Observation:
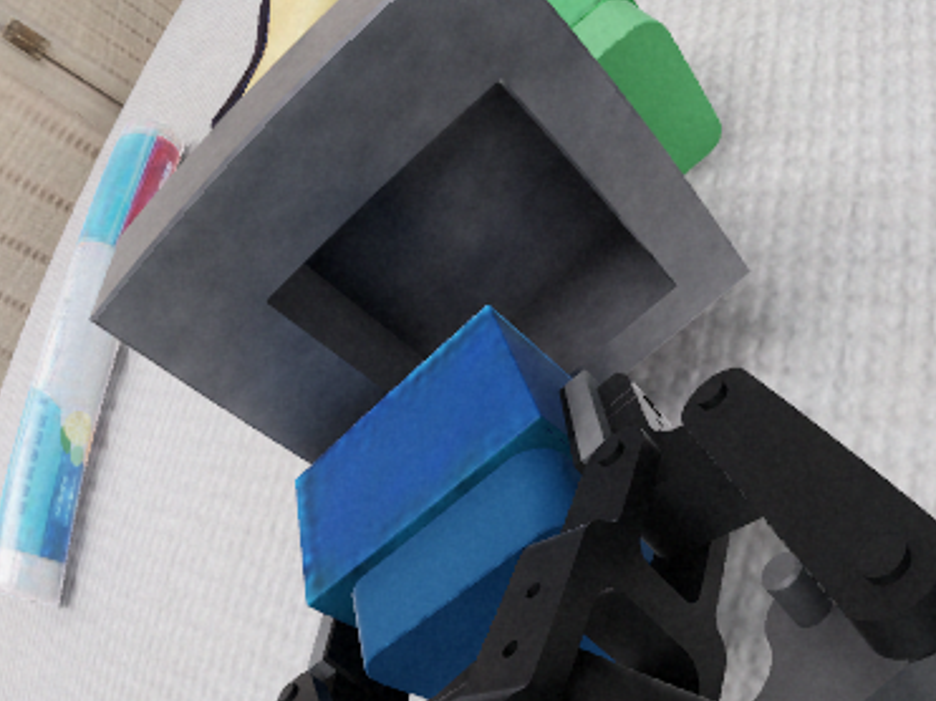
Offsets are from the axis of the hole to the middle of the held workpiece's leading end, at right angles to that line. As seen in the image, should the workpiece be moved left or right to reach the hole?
Right
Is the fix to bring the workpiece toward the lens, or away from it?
Toward the lens, 42.4 mm.
